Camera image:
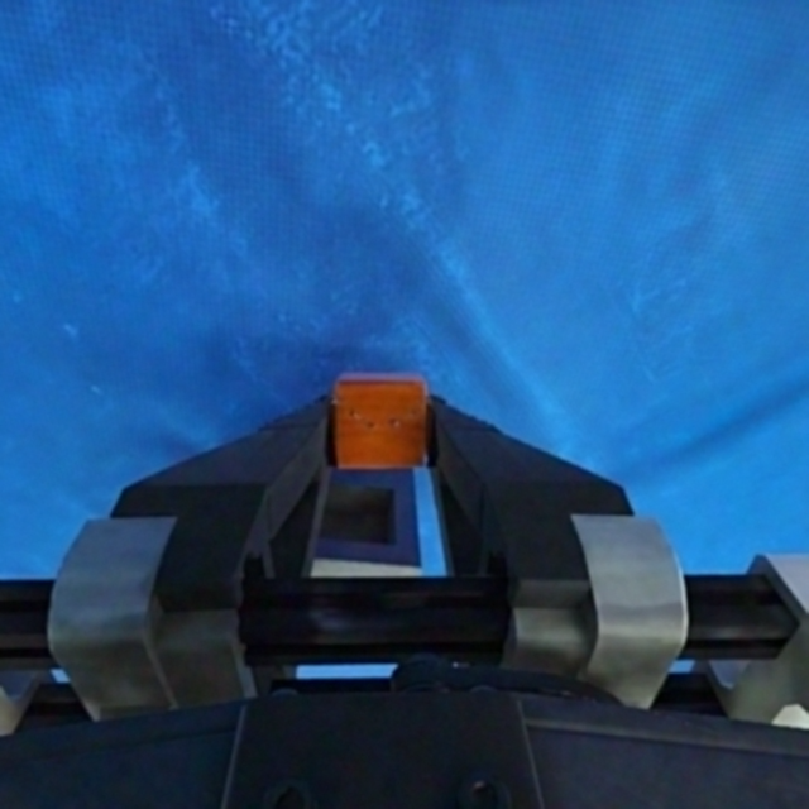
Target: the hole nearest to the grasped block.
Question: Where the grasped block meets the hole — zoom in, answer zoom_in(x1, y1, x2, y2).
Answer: zoom_in(200, 350, 490, 640)
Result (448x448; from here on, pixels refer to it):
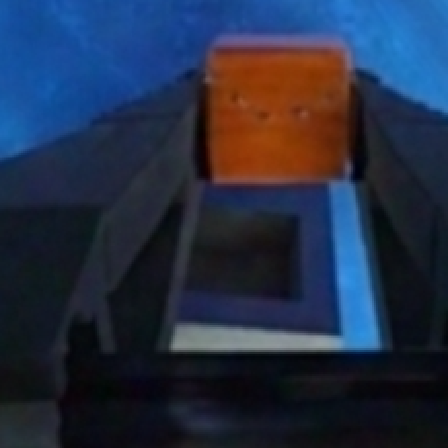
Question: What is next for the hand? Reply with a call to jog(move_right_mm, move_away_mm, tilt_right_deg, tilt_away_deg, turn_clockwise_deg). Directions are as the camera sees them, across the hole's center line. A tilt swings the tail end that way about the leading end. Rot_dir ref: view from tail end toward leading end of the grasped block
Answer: jog(-3.9, 7.0, 11, -25, -3)
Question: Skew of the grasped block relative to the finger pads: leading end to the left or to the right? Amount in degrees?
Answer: right, 0.4°
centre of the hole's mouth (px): [242, 250]
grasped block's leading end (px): [278, 166]
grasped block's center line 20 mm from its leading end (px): [278, 65]
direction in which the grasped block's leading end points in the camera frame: [-0.01, 0.99, 0.15]
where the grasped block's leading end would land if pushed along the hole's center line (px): [255, 276]
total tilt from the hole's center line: 27.2°
